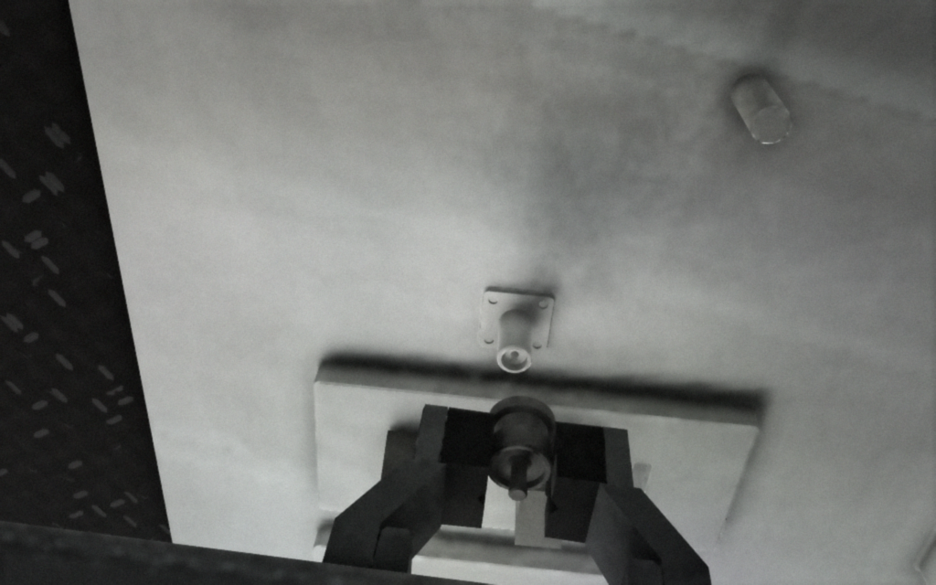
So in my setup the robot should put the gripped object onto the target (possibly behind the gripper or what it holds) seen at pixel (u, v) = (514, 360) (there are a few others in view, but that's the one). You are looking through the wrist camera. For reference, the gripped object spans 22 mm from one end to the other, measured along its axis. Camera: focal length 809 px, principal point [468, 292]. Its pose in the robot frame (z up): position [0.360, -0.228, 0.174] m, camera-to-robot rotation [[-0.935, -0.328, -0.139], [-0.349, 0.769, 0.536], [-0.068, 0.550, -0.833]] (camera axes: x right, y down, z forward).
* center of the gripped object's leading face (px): [521, 420]
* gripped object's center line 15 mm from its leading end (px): [519, 469]
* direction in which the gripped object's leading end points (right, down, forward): [0.09, -0.54, 0.84]
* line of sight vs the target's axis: 38°
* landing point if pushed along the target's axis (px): [522, 369]
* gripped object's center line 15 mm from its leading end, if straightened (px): [520, 470]
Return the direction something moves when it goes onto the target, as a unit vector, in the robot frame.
[0.00, 0.00, -1.00]
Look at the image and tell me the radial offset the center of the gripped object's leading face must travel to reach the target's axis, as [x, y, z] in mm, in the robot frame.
[2.8, -1.8, 0.0]
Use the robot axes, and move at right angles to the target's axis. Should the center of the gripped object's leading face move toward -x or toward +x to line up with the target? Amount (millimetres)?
+x, 3 mm
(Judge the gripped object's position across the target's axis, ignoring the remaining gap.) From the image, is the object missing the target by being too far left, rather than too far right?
No
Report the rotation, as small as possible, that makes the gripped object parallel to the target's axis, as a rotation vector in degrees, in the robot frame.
[0, -1, 0]
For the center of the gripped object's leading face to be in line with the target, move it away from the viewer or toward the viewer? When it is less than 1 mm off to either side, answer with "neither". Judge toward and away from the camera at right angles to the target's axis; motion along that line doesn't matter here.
toward
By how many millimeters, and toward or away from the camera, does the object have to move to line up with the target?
3 mm toward the camera.
